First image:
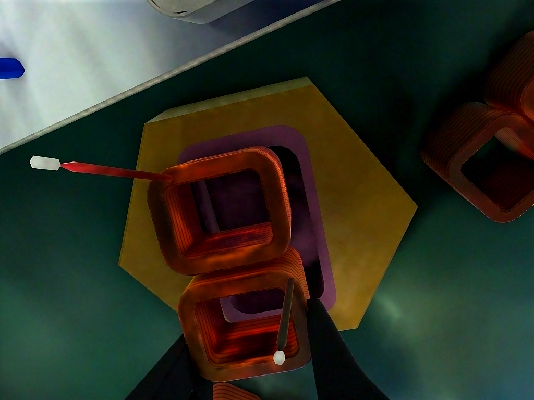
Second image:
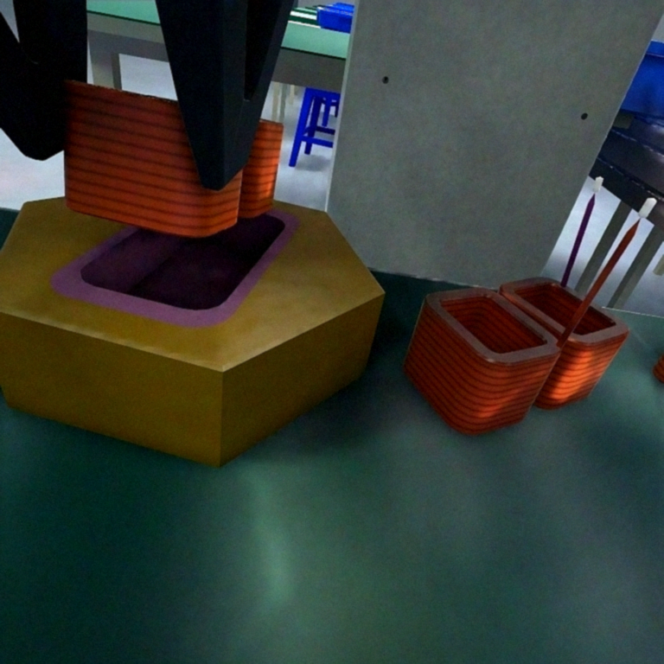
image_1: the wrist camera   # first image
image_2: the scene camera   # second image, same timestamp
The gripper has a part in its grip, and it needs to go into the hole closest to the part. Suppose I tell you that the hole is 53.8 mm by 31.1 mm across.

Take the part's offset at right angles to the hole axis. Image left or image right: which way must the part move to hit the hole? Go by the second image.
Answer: Image right
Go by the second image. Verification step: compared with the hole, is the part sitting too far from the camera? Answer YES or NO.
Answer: YES
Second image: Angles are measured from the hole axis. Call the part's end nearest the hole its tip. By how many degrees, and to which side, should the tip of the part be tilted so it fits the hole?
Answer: 5° to the right
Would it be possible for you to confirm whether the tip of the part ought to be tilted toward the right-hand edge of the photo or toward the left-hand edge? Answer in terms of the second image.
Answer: It ought to be tilted toward the right-hand edge.
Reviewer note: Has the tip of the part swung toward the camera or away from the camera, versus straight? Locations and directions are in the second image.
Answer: The tip has swung 11° toward the camera.
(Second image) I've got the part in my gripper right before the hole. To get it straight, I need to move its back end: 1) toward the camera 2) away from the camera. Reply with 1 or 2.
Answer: 1
